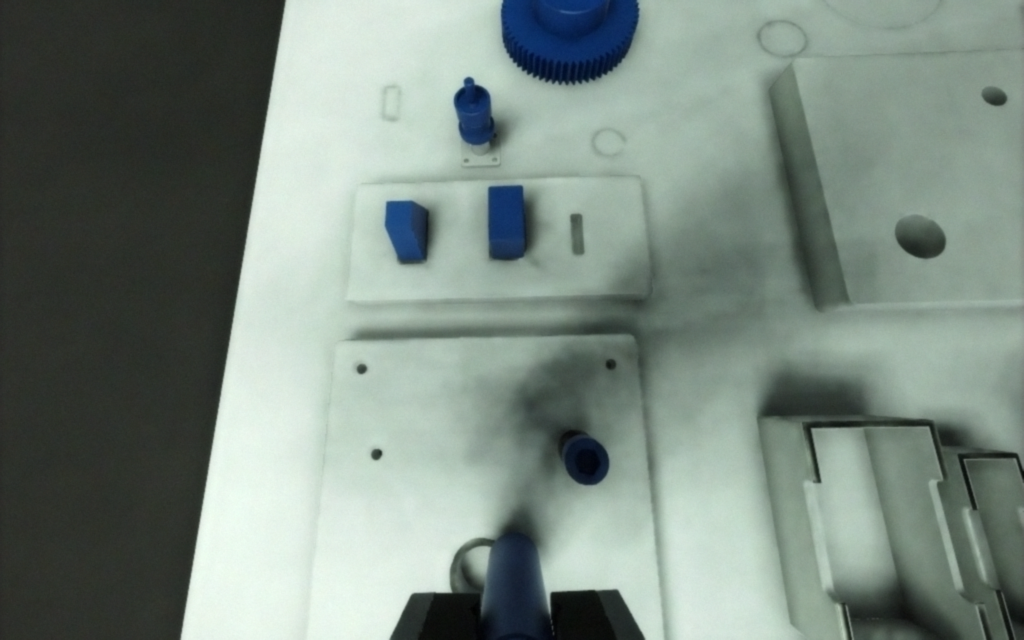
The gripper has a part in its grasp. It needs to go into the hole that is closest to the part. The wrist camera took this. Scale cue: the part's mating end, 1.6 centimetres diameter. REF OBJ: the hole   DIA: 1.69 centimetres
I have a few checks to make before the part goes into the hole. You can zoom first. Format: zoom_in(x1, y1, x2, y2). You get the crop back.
zoom_in(430, 440, 630, 640)
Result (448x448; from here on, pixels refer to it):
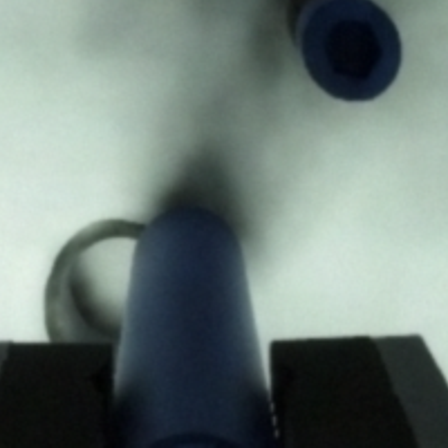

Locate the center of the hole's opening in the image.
[119, 304]

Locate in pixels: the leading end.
[187, 267]

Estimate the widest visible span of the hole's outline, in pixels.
137 px

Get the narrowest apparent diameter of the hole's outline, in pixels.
119 px

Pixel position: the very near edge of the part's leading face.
[195, 204]

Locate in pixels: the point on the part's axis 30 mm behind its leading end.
[190, 405]

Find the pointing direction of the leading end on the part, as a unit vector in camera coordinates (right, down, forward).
[0.00, 0.24, 0.97]

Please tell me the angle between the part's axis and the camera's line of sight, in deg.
22°

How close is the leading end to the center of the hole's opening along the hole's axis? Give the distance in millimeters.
1 mm

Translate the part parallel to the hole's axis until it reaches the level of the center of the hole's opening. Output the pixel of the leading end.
[188, 263]

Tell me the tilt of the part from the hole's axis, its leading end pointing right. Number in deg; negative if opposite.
-1

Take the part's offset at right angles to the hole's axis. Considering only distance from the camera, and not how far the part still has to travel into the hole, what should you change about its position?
Move it farther from the camera

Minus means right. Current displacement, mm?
-9 mm

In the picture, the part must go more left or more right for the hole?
More left

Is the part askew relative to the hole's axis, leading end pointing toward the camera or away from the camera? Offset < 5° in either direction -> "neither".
neither
